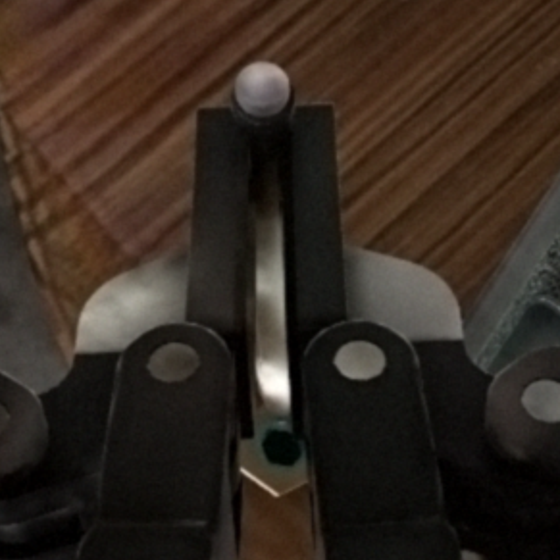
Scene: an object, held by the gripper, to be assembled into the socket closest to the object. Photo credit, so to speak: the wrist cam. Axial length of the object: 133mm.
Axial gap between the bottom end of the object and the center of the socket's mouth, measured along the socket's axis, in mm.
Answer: Hard to tell from nearly end-on: about 0 to 26 mm. A side view would help.
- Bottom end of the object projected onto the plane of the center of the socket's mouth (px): [281, 418]

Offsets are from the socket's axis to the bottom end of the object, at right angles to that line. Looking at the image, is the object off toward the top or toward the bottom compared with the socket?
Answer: It's off toward the top of the image.
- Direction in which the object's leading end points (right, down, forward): [0.03, 0.48, 0.88]
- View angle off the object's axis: 17°

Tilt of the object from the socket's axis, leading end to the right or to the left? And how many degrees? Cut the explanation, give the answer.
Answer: Right, 2°

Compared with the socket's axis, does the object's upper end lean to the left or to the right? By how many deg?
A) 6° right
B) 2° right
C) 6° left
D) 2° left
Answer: D
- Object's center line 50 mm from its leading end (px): [276, 331]
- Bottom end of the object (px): [281, 418]

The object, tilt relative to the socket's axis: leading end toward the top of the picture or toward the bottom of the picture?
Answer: Down
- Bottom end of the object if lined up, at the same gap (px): [283, 443]
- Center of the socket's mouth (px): [283, 443]
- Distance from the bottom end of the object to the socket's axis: 5.0 mm
